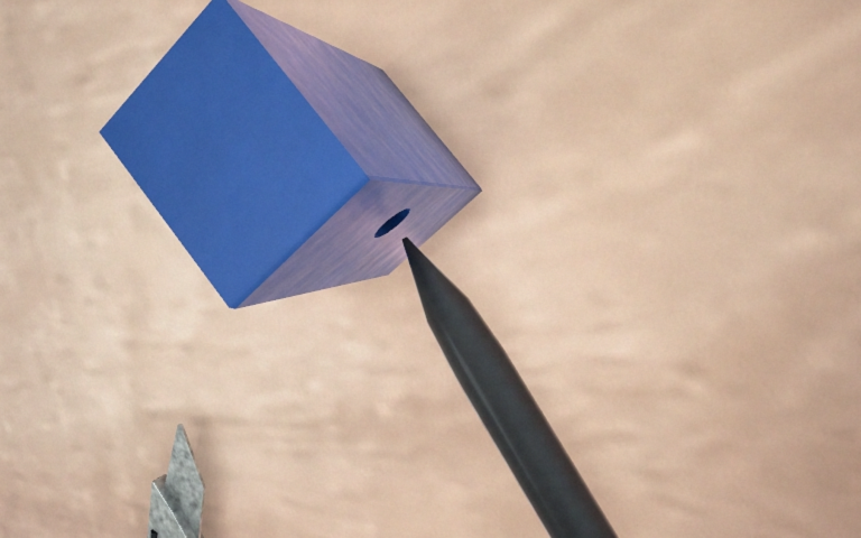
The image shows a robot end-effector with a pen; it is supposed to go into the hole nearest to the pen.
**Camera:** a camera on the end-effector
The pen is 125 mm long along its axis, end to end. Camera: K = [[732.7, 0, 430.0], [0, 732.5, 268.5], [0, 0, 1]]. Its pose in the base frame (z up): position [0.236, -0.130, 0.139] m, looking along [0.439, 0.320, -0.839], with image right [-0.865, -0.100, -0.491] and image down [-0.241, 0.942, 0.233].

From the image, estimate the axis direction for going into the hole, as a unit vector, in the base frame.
[0.79, -0.62, 0.00]
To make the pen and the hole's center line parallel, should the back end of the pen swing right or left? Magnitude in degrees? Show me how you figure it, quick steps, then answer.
Leading end at (404, 238)
50 mm back along its center line: (566, 509)
If it were straight, that would be at (600, 484)
The difference has a component of 41.9 px left
At about 6.43 px/mm, that's 41.9 / 6.43 = 6.5 mm
Its back end leans asin(6.5 / 50) = 7° that way, so its leading end points right
Answer: Right, 7°
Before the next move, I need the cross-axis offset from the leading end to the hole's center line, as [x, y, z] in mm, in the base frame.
[-0.5, -0.7, 1.4]
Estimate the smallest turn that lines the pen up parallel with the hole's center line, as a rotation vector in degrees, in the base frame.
[-3, -4, 6]
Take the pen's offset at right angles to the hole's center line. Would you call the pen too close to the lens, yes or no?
No
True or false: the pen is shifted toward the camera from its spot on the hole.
False
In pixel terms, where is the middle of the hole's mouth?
(392, 223)
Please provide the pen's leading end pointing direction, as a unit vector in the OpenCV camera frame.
[-0.51, -0.85, 0.16]
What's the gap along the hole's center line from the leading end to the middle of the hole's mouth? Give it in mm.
2.9 mm
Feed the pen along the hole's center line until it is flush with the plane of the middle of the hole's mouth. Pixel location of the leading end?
(393, 225)
